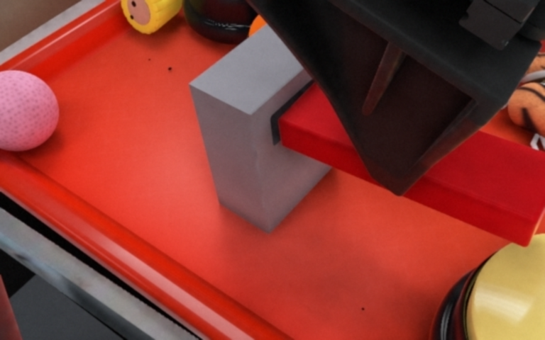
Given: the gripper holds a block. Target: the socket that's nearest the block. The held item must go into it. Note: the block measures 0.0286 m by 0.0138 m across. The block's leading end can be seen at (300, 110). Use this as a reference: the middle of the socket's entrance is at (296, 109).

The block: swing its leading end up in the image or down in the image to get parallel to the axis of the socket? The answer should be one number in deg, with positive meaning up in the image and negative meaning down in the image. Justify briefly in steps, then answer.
Leading end at (300, 110)
50 mm back along its center line: (423, 157)
If it were straight, that would be at (418, 166)
The difference has a component of 10.8 px up in the image
At about 3.0 px/mm, that's 10.8 / 3.0 = 3.6 mm
Its back end leans asin(3.6 / 50) = 4° that way, so its leading end points down in the image
=> 4

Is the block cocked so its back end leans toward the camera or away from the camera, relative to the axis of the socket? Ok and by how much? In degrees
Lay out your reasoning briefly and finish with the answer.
If it were straight, the block would be seen about 62° from end-on
It's seen about 62° from end-on
Its back end leans 62 - 62 = 0°
=> 0°

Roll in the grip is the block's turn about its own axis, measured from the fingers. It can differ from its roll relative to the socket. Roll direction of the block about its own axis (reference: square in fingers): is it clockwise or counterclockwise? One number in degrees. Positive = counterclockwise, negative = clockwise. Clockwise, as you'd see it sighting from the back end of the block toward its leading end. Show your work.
Across its leading end, its midline runs from (278, 133) to (320, 89)
Square in the fingers, that would run from (278, 134) to (320, 88)
So it's rolled about 2° clockwise
=> -2

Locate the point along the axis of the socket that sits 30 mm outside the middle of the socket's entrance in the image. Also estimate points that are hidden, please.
(363, 141)

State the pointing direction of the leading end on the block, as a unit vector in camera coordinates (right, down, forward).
[-0.80, -0.36, 0.47]

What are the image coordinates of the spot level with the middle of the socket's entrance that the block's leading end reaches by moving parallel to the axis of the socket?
(296, 108)
